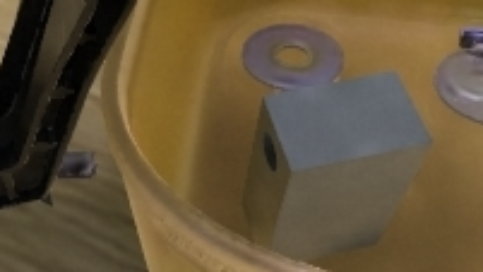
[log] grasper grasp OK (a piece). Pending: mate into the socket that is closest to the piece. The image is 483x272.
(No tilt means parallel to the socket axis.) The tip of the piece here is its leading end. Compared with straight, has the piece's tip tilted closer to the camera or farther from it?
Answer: Farther from the camera.
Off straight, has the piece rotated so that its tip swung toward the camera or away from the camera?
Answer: Away from the camera
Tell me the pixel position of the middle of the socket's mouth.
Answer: (269, 151)
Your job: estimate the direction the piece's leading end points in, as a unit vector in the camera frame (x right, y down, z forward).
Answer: [0.95, -0.01, 0.30]
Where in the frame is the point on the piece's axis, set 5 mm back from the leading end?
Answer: (72, 165)
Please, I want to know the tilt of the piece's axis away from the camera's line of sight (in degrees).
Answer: 79 degrees
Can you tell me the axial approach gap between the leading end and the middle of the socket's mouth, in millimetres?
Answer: 36.1 mm
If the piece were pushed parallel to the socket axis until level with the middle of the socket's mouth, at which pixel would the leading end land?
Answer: (264, 131)
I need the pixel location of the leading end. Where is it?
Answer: (96, 164)
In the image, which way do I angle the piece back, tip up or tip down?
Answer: Tip up
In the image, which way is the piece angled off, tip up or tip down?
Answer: Tip down
